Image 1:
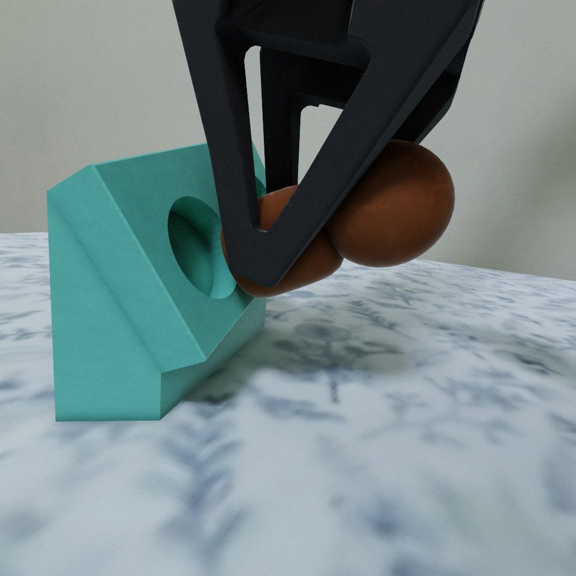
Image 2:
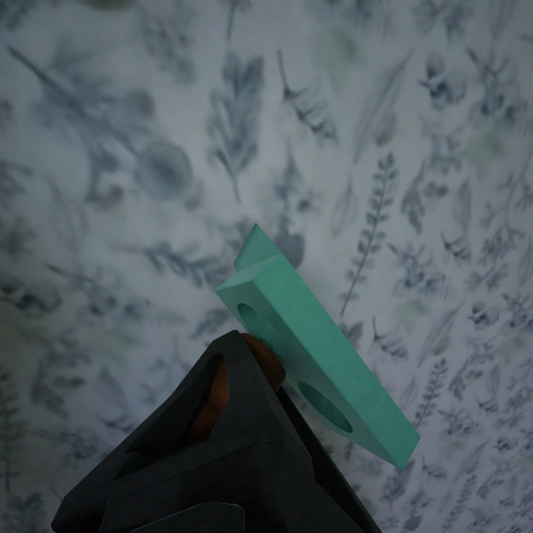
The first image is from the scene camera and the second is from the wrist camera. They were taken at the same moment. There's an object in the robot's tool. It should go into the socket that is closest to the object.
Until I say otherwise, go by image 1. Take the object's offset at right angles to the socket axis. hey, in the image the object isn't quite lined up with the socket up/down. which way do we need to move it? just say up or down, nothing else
up

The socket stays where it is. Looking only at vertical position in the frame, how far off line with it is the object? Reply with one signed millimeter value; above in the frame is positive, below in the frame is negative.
-6.9 mm

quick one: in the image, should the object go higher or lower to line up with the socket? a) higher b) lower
a

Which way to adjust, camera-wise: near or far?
Near.

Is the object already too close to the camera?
No

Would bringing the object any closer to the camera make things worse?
No

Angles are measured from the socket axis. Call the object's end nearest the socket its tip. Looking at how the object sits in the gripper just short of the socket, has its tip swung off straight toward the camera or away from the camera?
Its tip has swung 2.4° toward the camera.
